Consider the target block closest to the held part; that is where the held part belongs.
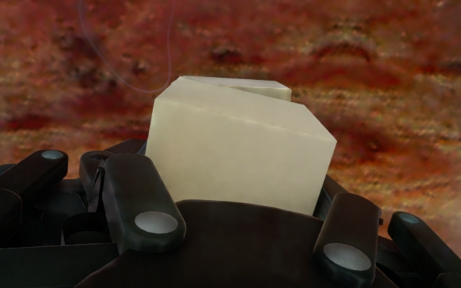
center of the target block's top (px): (228, 145)
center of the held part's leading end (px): (228, 149)
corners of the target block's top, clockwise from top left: (170, 81), (292, 88), (281, 204), (167, 198)
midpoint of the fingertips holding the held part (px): (227, 171)
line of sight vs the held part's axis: 18.1°
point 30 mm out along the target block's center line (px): (228, 161)
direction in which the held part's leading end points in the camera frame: [0.00, -0.30, 0.96]
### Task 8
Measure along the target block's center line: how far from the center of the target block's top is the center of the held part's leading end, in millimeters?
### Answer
Unclear from nearly end-on: probably 0 to 18 mm. A side view would settle it.
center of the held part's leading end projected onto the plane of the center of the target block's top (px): (228, 145)
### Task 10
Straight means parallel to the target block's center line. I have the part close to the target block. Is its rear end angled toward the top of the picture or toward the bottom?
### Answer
Bottom
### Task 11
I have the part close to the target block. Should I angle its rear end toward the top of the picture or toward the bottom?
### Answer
Top
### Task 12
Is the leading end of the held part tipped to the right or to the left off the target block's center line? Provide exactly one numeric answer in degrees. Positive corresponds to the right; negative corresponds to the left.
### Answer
0.8
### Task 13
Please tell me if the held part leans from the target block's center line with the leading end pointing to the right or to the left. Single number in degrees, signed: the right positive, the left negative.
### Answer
0.8
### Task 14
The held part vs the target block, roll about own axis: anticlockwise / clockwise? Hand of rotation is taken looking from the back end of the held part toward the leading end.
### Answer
clockwise
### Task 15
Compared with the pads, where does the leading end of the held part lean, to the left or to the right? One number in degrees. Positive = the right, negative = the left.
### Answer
-0.1
